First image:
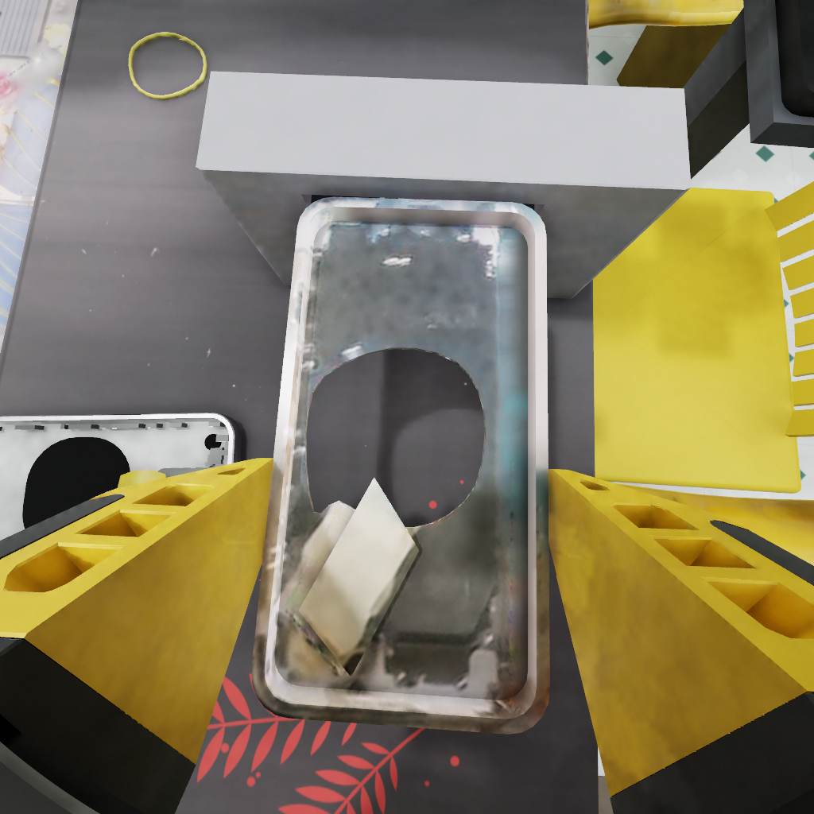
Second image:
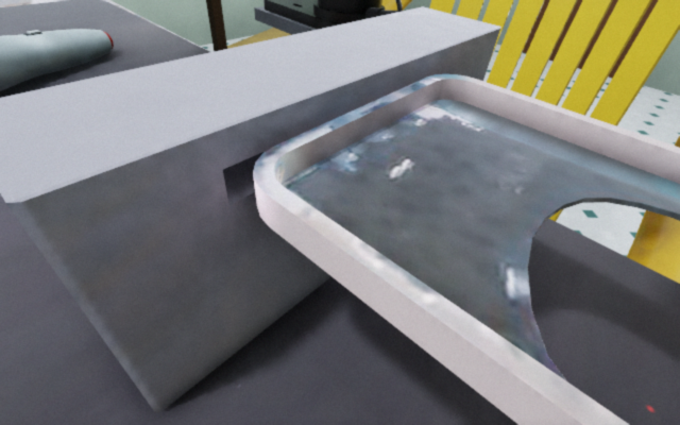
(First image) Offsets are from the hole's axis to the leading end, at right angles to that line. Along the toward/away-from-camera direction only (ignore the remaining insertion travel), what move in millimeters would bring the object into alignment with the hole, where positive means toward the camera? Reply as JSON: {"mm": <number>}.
{"mm": -2.4}
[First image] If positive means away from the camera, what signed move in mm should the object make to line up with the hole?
+2.4 mm
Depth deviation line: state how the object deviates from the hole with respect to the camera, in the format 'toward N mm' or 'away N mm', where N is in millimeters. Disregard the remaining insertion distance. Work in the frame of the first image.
toward 2.4 mm
